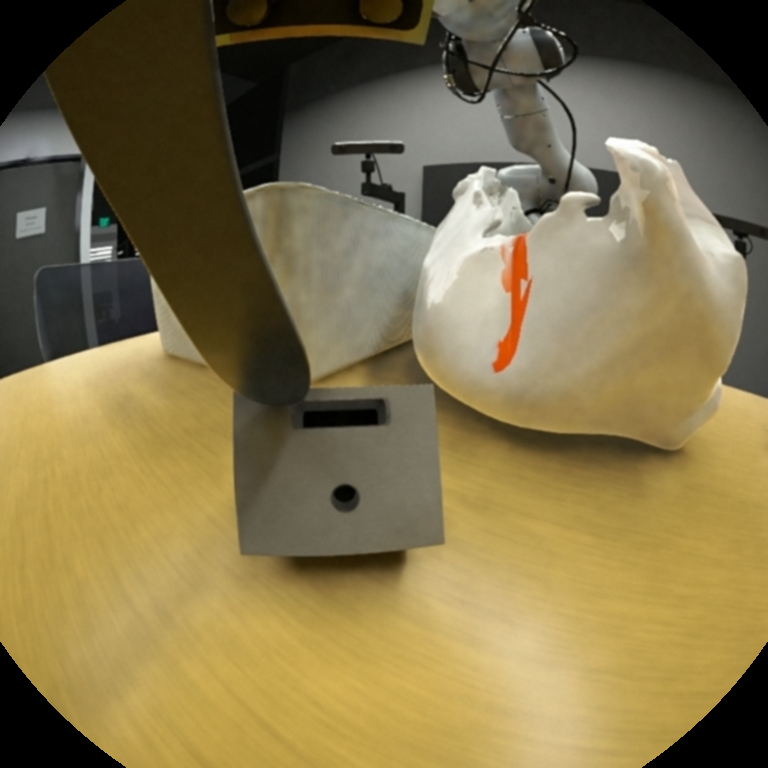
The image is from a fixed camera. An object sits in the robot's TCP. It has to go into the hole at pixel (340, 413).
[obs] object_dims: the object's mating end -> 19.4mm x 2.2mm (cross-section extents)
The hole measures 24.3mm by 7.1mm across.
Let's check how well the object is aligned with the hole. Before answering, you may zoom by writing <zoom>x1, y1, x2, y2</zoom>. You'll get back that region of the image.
<zoom>170, 240, 470, 540</zoom>
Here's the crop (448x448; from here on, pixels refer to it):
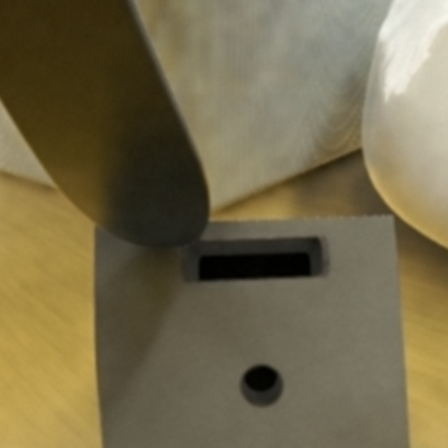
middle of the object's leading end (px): (165, 243)
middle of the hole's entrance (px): (255, 258)
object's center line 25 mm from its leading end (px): (131, 186)
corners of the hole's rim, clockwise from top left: (187, 241), (321, 236), (323, 275), (187, 280)
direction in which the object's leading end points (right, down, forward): [-0.12, 0.34, 0.93]

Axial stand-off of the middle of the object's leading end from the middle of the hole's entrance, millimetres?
Unclear from nearly end-on: probably 0 to 8 mm. A look from the side would help.
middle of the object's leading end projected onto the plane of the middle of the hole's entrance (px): (167, 244)
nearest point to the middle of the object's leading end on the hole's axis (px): (255, 257)

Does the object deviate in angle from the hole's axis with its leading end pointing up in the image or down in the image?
down

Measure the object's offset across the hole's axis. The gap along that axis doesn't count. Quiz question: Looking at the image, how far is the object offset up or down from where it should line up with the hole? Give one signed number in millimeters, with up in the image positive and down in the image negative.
+2.0 mm
